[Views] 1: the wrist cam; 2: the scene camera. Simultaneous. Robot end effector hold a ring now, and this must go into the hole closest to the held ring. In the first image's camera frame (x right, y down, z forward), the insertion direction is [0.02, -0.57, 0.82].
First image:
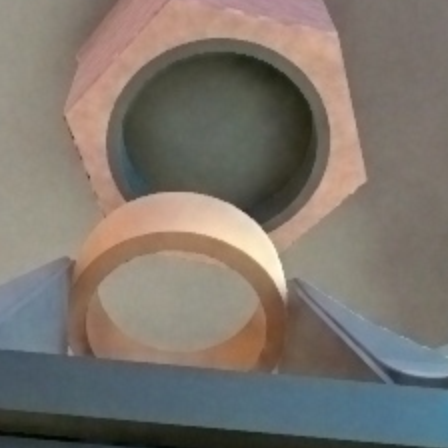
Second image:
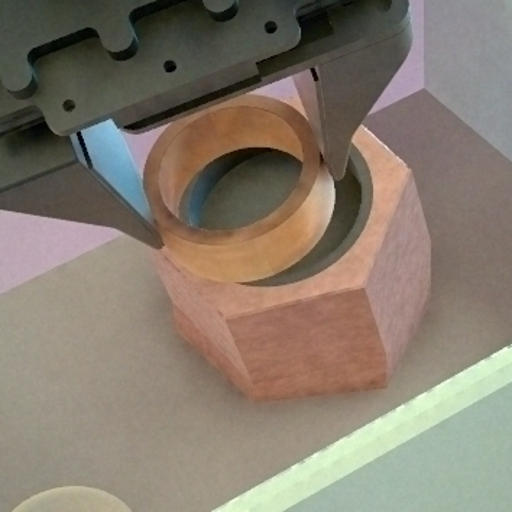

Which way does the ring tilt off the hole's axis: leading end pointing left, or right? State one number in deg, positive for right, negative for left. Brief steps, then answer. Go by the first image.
Leading end at (179, 284)
10 mm back along its center line: (177, 312)
If it were straight, that would be at (178, 314)
The difference has a component of 1.2 px left
At about 5.34 px/mm, that's 1.2 / 5.34 = 0.2 mm
Its back end leans asin(0.2 / 10) = 1° that way, so its leading end points right
So: 1
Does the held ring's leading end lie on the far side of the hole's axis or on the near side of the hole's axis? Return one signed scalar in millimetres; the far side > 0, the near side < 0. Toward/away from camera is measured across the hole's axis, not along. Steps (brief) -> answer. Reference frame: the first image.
The first image: leading end at (179, 284), hole at (217, 149)
The second image: leading end at (247, 206), hole at (275, 200)
Let g be the gap along the axis, d the offset away from the first image's camera, and s the offset to the right in the first image
s ≈ -8.2 mm
In the first image it looks 25.8 mm out along the axis: 0.42 g + 0.91 d + 0.05 s = 25.8
In the second image it looks 0.9 mm out along the axis: 0.56 g - 0.82 d + 0.09 s = 0.9
Solving: g = 26.9 mm, d = 16.4 mm
So: 16.4
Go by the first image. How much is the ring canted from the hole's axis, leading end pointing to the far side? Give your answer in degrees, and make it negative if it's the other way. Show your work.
If it were straight, the ring would be seen about 34° from end-on
It's seen about 32° from end-on
Its back end leans 34 - 32 = 2° to the near side, so its leading end points to the far side
So: 2
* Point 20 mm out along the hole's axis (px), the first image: (220, 193)
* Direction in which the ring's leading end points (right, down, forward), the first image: [0.04, -0.53, 0.85]
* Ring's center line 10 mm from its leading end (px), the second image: (236, 182)
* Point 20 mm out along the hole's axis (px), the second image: (258, 155)
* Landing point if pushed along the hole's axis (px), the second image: (270, 266)
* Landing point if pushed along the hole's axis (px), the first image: (180, 217)
